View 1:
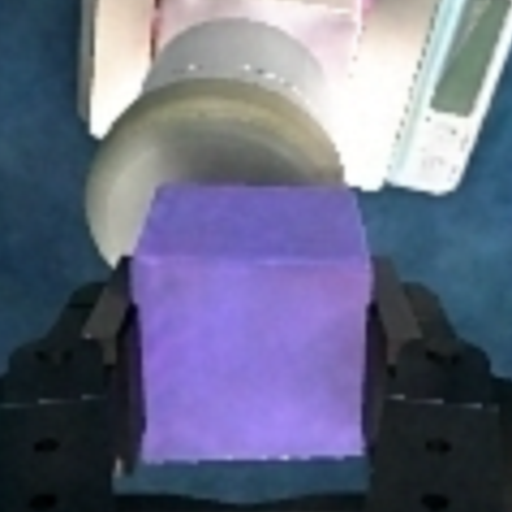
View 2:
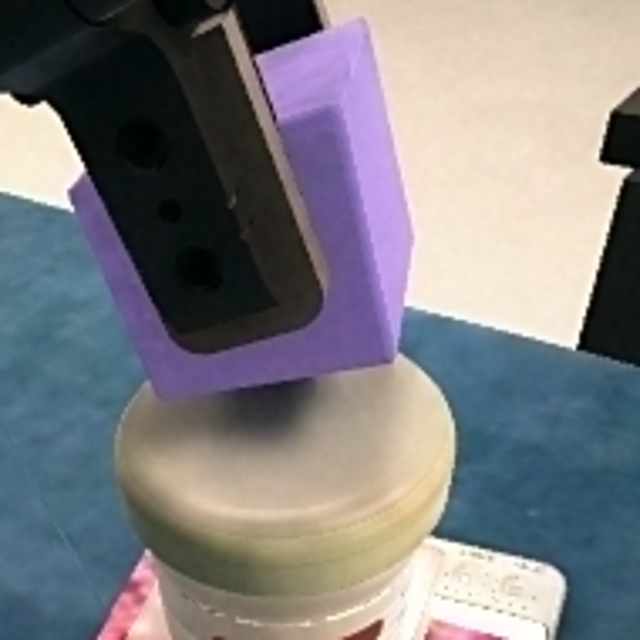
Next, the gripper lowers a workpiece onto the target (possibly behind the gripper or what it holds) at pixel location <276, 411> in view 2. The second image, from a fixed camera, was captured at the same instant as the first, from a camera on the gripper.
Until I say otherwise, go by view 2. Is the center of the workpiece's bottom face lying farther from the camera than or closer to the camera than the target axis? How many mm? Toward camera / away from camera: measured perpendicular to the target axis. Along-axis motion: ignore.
Farther, 9.8 mm
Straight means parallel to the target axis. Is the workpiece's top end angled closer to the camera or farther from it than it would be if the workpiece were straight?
It's angled farther from the camera.
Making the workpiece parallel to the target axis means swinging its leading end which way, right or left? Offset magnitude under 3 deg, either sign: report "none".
Left
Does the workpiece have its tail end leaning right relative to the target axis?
No
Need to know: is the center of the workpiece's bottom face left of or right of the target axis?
Right
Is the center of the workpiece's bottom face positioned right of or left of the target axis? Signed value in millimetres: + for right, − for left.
2.2
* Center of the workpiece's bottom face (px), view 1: (256, 269)
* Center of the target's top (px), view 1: (212, 231)
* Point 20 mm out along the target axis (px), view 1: (198, 298)
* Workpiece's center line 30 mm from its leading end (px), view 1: (254, 350)
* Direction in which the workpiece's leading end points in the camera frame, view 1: [-0.02, -0.38, 0.92]
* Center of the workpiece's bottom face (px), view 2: (288, 320)
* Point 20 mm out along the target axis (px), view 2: (273, 305)
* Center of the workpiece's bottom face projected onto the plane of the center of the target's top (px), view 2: (289, 373)
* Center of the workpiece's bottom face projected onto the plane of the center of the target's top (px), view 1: (261, 235)
